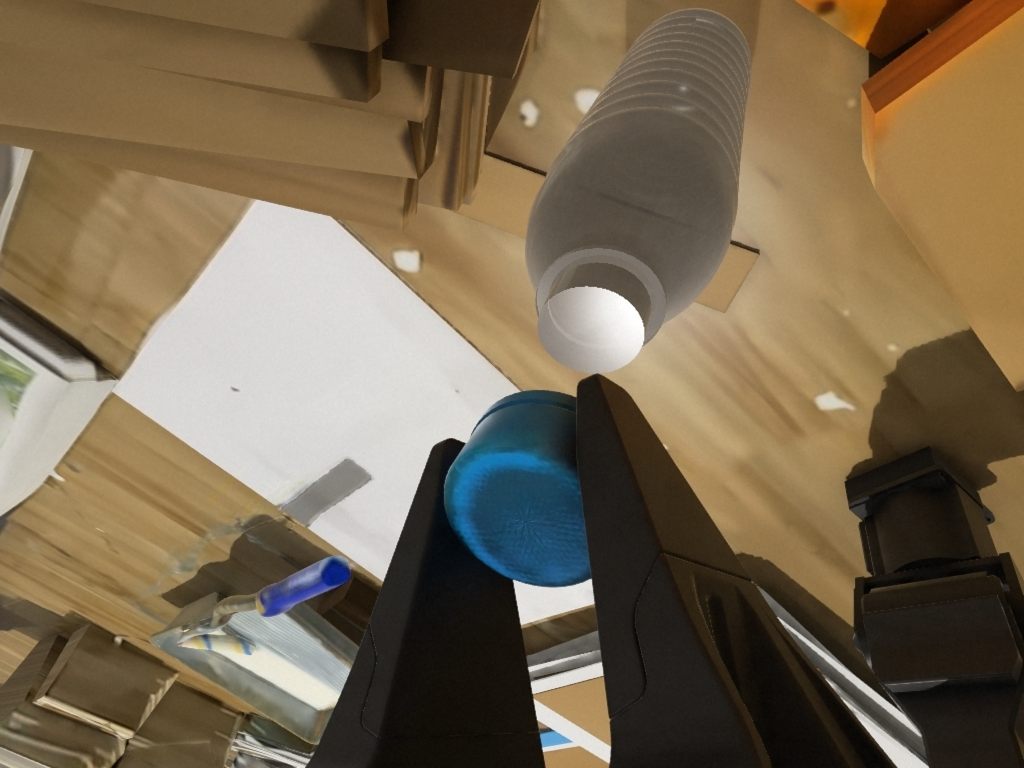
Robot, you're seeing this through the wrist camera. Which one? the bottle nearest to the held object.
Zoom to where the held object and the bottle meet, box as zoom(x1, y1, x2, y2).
zoom(310, 140, 790, 620)
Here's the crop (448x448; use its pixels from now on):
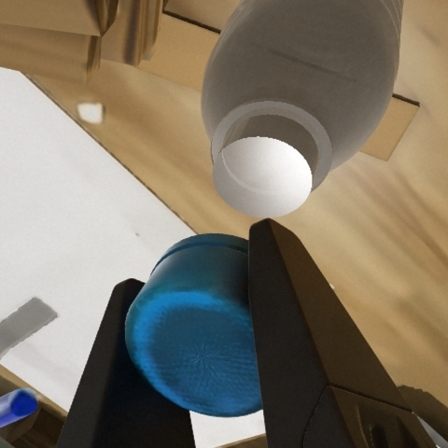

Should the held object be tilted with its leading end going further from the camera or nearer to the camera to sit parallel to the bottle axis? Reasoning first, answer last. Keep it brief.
If it were straight, the held object would be seen about 49° from end-on
It's seen about 41° from end-on
Its tail end leans 49 - 41 = 8° nearer to the camera, so its leading end points further from the camera
Final answer: nearer

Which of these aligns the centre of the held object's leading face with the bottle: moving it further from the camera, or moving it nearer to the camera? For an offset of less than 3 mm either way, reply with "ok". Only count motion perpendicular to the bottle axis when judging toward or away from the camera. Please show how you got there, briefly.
Leading end at (227, 302), bottle at (261, 179)
Gap along the axis ≈ 47.5 mm
Pushed straight on, it lands at (263, 165)
Its miss has a component of 14.1 px nearer to the camera
Scale that way ≈ 3.14 px/mm
Offset = 14.1 / 3.14 = 4.5 mm
Final answer: further

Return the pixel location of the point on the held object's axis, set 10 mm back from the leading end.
(212, 334)

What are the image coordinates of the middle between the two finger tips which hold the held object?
(197, 262)

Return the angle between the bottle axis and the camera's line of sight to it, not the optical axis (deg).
37

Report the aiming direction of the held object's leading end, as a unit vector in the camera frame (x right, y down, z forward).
[0.33, -0.49, 0.81]
